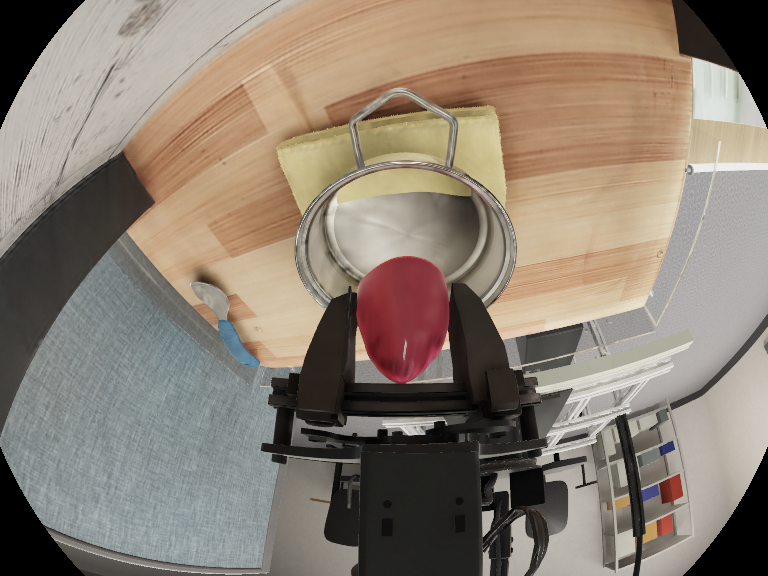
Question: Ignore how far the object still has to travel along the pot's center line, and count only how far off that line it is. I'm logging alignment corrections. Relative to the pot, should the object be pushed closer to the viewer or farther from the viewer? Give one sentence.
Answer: It should be pushed closer to the viewer.
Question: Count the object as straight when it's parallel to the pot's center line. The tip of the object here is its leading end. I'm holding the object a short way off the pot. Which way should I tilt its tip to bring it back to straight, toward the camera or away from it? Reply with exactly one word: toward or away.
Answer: away
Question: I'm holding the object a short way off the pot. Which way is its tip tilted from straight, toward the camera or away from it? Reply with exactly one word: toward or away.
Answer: toward
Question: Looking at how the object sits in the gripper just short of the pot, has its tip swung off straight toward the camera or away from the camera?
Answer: Its tip has swung 7.4° toward the camera.
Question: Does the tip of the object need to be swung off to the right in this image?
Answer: Yes.
